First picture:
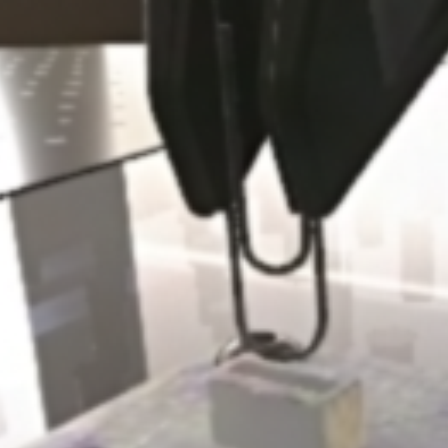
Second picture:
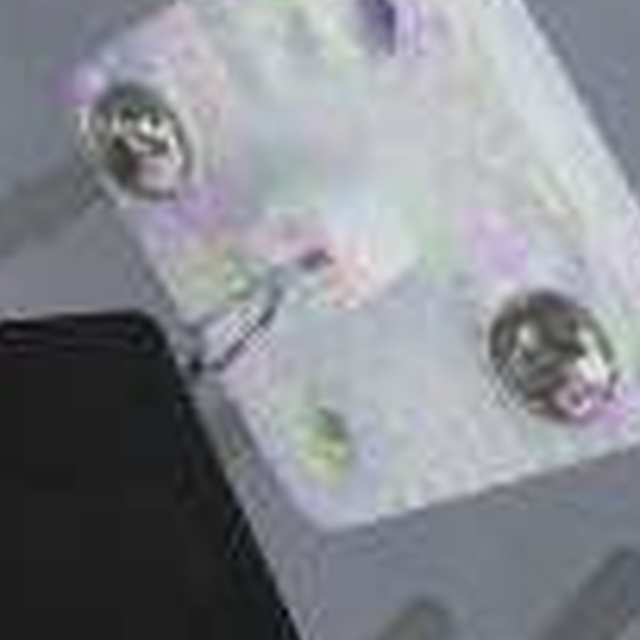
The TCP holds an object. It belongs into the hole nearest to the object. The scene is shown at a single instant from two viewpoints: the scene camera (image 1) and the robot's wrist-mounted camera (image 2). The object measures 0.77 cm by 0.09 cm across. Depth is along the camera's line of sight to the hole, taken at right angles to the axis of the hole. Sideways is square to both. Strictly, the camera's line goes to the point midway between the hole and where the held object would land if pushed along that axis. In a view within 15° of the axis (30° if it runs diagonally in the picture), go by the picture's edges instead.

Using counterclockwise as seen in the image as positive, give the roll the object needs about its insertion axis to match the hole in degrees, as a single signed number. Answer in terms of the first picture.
-30
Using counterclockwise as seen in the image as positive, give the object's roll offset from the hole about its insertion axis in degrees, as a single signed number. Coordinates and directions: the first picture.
30
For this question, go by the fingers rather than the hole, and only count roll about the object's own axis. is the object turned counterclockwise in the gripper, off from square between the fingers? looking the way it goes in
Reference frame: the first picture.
yes
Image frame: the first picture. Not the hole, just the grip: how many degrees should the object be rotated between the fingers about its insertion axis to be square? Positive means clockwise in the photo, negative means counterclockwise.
16°
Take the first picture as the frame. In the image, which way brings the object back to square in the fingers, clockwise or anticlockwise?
clockwise
